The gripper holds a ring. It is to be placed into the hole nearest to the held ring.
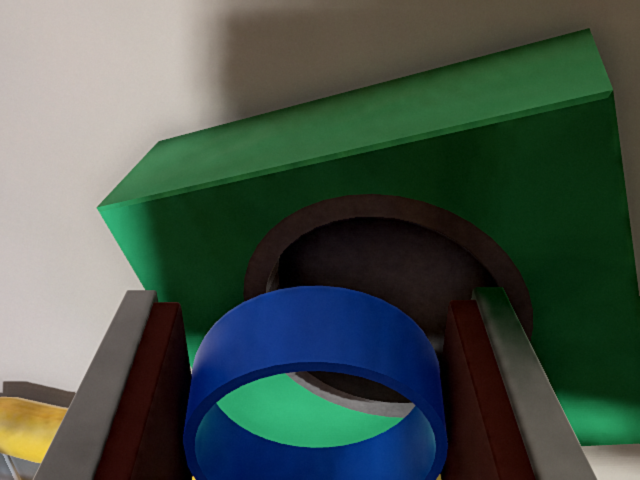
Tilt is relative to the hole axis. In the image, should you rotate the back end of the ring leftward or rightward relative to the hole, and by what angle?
Leftward, 12°
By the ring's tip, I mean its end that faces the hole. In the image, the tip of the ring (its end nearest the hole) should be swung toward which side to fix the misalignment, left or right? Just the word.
right
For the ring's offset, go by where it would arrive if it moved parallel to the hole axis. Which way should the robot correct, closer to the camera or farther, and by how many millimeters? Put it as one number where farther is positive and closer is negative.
-3.1 mm
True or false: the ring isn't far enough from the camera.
False
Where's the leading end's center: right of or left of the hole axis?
left
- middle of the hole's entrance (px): (381, 319)
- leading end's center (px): (316, 378)
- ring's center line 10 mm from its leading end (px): (315, 439)
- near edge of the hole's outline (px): (409, 221)
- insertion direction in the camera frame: [0.21, -0.56, 0.80]
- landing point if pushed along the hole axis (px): (333, 322)
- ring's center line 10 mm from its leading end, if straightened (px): (298, 437)
